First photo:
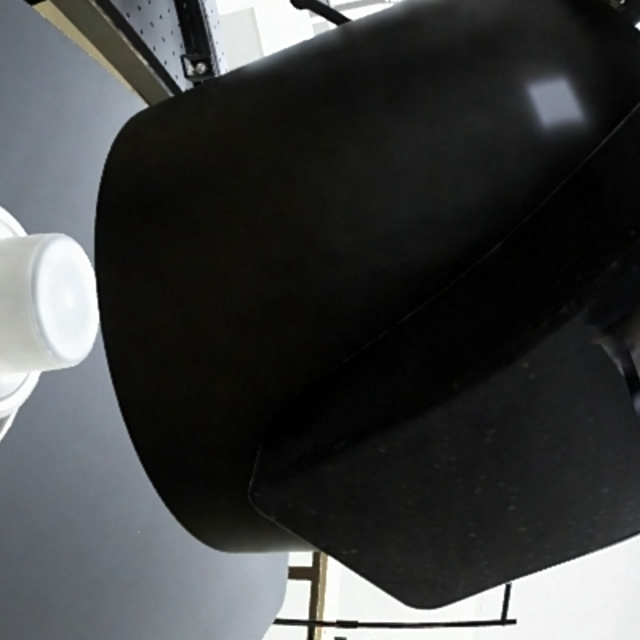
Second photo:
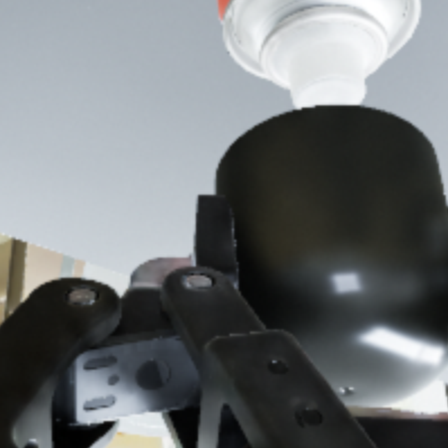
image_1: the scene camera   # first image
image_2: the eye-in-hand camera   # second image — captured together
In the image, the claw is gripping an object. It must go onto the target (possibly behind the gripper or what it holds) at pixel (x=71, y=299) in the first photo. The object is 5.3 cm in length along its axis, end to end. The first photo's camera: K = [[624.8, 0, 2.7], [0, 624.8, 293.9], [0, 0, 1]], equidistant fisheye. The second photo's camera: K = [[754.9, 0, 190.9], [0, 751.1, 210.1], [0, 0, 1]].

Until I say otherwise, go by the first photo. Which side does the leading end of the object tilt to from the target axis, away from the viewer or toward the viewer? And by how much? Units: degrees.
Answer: away, 10 degrees
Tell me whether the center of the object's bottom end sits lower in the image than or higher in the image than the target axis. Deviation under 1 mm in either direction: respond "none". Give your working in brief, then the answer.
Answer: Leading end at (234, 321), target at (71, 299)
Gap along the axis ≈ 21.3 mm
Pushed straight on, it lands at (75, 334)
Its miss has a component of 34.9 px toward the bottom of the picture
Scale that way ≈ 7.71 px/mm
Offset = 34.9 / 7.71 = 4.5 mm
Final answer: lower
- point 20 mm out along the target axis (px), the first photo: (220, 283)
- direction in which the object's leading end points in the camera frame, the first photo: [-0.68, 0.21, 0.70]
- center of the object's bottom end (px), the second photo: (324, 182)
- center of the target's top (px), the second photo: (329, 99)
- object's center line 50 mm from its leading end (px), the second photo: (344, 376)
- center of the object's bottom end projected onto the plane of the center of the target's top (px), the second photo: (315, 107)
